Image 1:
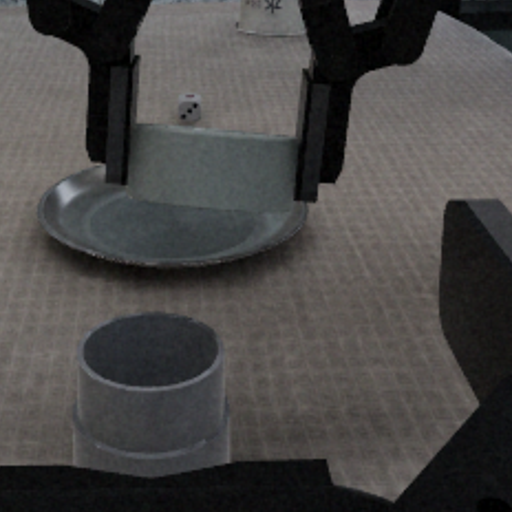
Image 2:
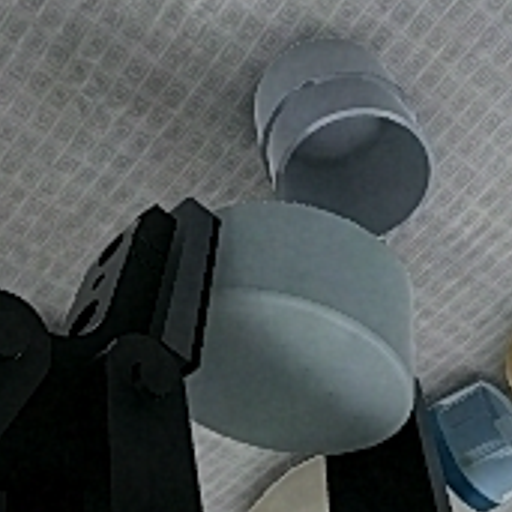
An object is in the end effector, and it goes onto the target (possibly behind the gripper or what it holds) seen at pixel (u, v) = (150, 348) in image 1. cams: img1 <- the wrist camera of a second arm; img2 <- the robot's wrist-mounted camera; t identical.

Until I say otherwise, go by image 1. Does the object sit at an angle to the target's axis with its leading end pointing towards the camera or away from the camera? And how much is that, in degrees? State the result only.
18° towards
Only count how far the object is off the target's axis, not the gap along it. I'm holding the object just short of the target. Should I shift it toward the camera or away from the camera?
I should shift it toward the camera.
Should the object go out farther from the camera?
No
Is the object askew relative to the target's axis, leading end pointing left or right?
Left
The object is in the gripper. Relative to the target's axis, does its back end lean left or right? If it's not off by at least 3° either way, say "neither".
Right
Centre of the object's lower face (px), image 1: (209, 201)
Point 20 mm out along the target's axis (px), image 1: (149, 288)
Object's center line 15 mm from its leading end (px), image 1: (213, 153)
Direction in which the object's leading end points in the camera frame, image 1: [-0.09, 1.00, -0.04]
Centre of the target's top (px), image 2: (355, 182)
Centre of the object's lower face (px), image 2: (287, 289)
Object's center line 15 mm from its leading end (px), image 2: (275, 351)
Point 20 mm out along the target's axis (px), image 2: (373, 225)
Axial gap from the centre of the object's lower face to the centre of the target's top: 41.5 mm
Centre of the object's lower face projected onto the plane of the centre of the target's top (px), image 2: (269, 184)
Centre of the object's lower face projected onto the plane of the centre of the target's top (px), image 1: (208, 322)
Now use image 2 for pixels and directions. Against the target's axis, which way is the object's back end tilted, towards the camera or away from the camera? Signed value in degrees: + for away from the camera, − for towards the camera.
5
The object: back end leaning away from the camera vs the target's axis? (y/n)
Yes
